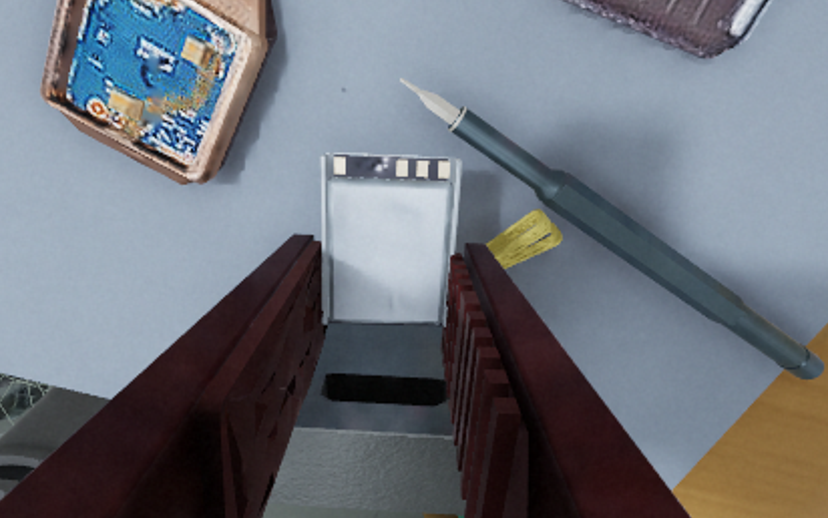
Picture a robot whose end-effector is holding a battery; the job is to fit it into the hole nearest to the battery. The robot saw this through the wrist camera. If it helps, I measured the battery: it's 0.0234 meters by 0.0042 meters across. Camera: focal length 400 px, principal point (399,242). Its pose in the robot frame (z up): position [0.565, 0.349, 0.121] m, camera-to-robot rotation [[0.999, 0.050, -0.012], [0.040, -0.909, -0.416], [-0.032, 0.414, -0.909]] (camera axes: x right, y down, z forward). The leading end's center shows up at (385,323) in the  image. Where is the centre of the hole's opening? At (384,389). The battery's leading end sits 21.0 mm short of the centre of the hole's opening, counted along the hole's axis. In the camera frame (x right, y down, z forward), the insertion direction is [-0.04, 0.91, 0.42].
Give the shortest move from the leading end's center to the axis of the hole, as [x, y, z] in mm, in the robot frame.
[-0.1, 0.0, -4.8]
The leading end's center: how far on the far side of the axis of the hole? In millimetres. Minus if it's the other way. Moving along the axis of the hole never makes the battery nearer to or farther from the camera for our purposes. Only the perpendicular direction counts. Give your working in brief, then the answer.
Leading end at (385,323), hole at (384,389)
Gap along the axis ≈ 21.0 mm
Pushed straight in, it lands at (383,406)
Its miss has a component of 17.2 px nearer to the camera
Scale that way ≈ 3.56 px/mm
Offset = 17.2 / 3.56 = 4.8 mm
Answer: -4.8
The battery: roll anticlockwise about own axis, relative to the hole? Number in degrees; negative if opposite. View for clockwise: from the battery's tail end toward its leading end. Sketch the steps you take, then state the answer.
Across its leading end, its midline runs from (323,322) to (447,325)
Matched to the hole, that would run from (324,320) to (448,326)
So it's rolled about 3° anticlockwise
Answer: 3
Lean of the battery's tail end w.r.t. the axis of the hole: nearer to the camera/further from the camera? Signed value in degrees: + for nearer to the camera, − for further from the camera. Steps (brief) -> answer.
If it were straight, the battery would be seen about 54° from end-on
It's seen about 63° from end-on
Its tail end leans 63 - 54 = 9° further from the camera, so its leading end points nearer to the camera
Answer: -9
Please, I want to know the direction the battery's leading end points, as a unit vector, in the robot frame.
[0.00, -0.99, 0.15]
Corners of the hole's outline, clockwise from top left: (326,372), (445,379), (448,407), (318,400)
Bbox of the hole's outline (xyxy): [318, 372, 448, 407]
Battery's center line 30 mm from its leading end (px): (391,161)
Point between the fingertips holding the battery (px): (386,295)
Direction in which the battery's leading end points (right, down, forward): [-0.04, 0.96, 0.28]
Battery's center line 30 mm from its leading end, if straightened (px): (390,166)
